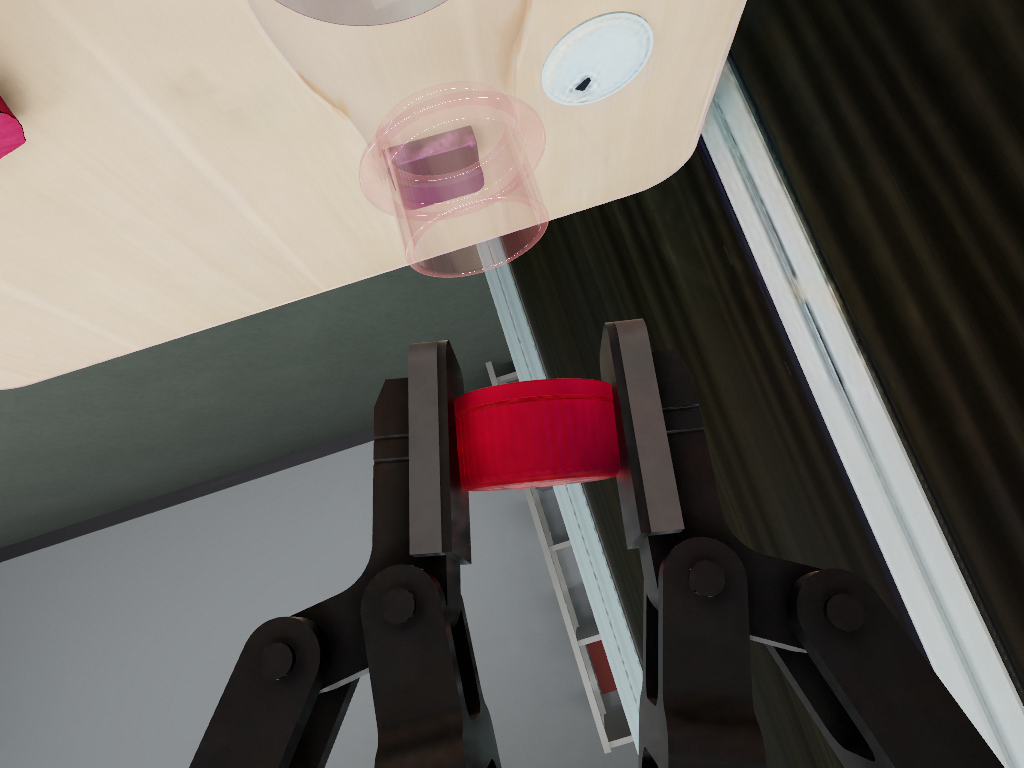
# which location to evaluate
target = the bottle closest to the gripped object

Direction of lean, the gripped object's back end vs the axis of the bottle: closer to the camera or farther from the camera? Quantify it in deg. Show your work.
If it were straight, the gripped object would be seen about 77° from end-on
It's seen about 80° from end-on
Its back end leans 80 - 77 = 3° farther from the camera, so its leading end points closer to the camera
So: 3 deg farther

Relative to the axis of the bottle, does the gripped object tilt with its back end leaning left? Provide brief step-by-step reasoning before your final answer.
Leading end at (532, 395)
10 mm back along its center line: (538, 449)
If it were straight, that would be at (549, 447)
The difference has a component of 11.4 px left
At about 5.52 px/mm, that's 11.4 / 5.52 = 2.1 mm
Its back end leans asin(2.1 / 10) = 12° that way, so its leading end points right
So: Yes

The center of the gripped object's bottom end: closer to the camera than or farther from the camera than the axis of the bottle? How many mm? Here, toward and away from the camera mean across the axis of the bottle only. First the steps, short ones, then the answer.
Leading end at (532, 395), bottle at (478, 241)
Gap along the axis ≈ 24.0 mm
Pushed straight on, it lands at (495, 281)
Its miss has a component of 42.8 px farther from the camera
Scale that way ≈ 2.41 px/mm
Offset = 42.8 / 2.41 = 17.8 mm
So: 17.8 mm farther

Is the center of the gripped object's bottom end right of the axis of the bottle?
Yes
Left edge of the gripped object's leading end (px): (454, 404)
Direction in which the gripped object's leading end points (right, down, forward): [-0.09, -0.98, 0.20]
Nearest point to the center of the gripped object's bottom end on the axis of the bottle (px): (520, 373)
